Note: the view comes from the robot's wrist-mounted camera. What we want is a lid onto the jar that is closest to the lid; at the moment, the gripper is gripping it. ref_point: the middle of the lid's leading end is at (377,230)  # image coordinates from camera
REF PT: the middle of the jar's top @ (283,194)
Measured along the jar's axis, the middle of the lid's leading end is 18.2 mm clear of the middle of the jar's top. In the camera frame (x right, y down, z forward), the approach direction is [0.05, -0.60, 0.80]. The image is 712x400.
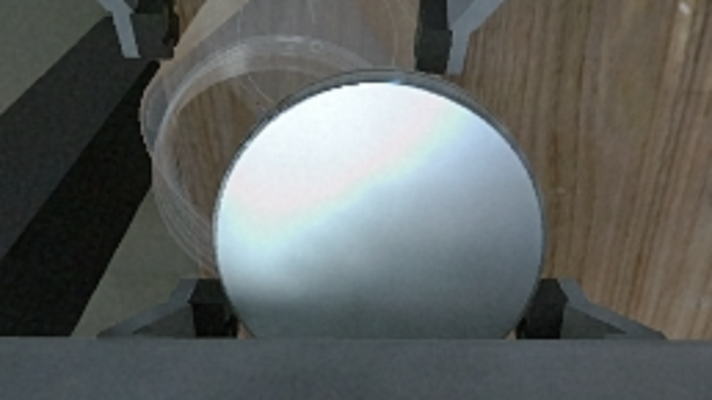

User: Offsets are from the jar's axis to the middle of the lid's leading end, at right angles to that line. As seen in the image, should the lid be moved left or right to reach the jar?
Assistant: Left

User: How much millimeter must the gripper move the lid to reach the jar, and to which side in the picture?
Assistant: 26.8 mm to the left

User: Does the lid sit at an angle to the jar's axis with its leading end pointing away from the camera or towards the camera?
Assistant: Away

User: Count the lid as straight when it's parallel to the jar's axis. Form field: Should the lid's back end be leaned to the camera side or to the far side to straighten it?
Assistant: The back end should be leaned 13° to the far side.

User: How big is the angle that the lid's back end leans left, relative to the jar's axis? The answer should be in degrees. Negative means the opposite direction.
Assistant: 2

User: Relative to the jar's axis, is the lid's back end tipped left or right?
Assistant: Left

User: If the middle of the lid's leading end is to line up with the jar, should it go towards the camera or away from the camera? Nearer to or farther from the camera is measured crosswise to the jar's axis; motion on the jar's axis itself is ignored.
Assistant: Away

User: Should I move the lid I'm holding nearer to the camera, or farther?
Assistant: I should move it farther.
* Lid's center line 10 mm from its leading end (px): (377,243)
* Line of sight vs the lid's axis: 20°
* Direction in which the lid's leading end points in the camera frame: [0.05, -0.40, 0.92]
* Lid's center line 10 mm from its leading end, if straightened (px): (377,252)
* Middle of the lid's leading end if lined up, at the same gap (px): (275,229)
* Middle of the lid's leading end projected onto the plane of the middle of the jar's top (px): (377,195)
